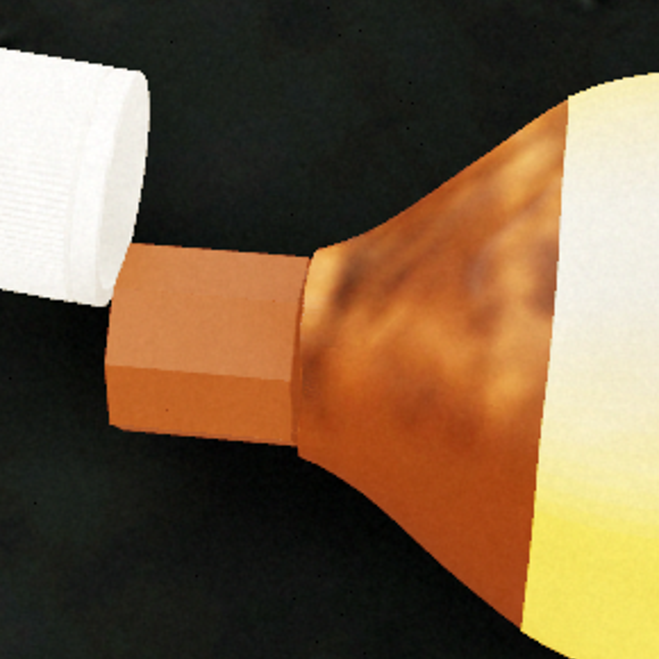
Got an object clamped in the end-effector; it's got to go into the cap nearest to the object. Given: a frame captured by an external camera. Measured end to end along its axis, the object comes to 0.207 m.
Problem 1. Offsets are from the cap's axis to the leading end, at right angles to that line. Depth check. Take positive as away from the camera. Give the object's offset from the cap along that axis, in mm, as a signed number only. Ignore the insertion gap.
-4.2
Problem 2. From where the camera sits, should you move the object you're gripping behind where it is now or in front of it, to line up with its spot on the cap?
Behind
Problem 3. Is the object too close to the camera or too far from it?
Too close
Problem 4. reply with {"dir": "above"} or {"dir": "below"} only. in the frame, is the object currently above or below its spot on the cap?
{"dir": "below"}
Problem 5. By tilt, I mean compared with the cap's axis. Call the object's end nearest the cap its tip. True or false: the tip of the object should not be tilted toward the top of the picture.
False
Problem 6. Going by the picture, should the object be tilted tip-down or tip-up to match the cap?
tip-up
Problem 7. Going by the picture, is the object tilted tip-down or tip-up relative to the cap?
tip-down
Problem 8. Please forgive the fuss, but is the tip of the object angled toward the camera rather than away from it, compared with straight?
No
